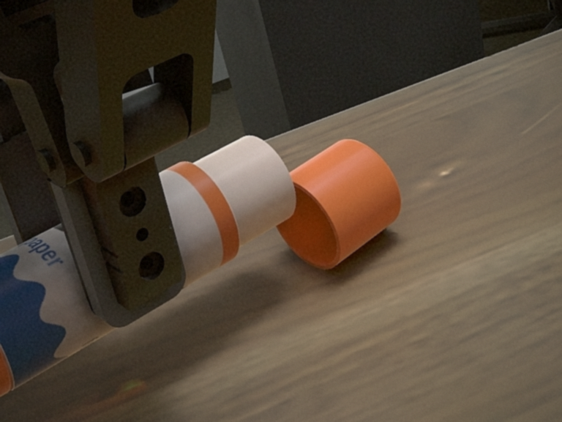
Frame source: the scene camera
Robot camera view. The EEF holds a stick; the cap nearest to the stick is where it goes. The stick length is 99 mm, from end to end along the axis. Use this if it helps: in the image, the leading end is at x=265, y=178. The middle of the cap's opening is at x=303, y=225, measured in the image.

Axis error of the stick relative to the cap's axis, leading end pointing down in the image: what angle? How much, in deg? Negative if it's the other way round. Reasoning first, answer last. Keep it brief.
Leading end at x=265, y=178
50 mm back along its center line: x=106, y=266
If it were straight, that would be at x=112, y=277
The difference has a component of 12.3 px up in the image
At about 4.17 px/mm, that's 12.3 / 4.17 = 2.9 mm
Its tail end leans asin(2.9 / 50) = 3° that way, so its leading end points down in the image
Final answer: 3
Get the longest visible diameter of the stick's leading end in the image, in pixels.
93
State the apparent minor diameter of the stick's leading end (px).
46
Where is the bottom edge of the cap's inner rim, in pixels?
x=329, y=264
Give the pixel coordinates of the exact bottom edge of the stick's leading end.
x=289, y=218
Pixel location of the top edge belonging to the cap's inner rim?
x=276, y=185
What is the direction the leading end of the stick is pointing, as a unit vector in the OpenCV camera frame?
[0.75, -0.44, 0.49]
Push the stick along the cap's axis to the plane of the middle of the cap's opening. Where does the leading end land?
x=274, y=172
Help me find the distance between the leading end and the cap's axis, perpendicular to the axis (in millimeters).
16.4
